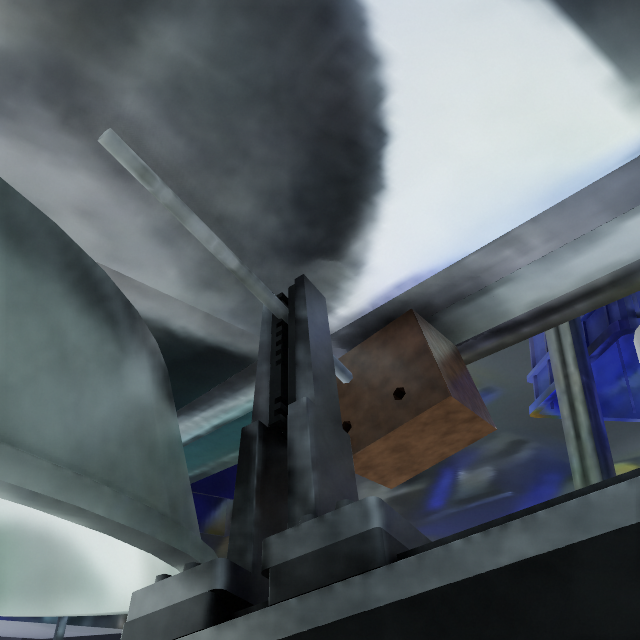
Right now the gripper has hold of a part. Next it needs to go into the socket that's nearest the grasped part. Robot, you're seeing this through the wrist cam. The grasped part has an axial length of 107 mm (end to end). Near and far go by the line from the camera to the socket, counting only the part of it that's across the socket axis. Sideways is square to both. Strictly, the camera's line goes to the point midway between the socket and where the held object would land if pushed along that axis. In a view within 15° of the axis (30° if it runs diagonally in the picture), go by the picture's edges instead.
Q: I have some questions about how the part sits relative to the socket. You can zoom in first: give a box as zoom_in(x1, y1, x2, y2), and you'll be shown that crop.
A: zoom_in(330, 330, 430, 430)
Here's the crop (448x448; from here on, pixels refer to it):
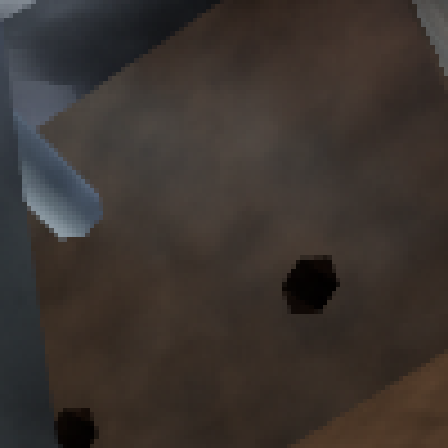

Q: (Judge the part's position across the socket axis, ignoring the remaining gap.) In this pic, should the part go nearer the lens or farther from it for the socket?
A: Nearer

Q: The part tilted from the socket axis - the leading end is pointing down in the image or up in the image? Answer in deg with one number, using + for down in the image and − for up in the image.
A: 10

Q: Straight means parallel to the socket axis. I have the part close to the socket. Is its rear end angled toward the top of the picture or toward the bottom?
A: Top

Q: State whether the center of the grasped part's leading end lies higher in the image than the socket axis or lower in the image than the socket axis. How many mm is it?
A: 5 mm lower

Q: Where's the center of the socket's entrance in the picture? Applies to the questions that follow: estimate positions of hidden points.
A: (309, 285)

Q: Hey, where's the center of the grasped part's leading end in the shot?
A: (80, 216)

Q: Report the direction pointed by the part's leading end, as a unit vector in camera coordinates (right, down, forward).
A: [0.57, 0.60, 0.56]

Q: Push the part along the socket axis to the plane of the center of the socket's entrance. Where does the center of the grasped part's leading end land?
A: (236, 312)
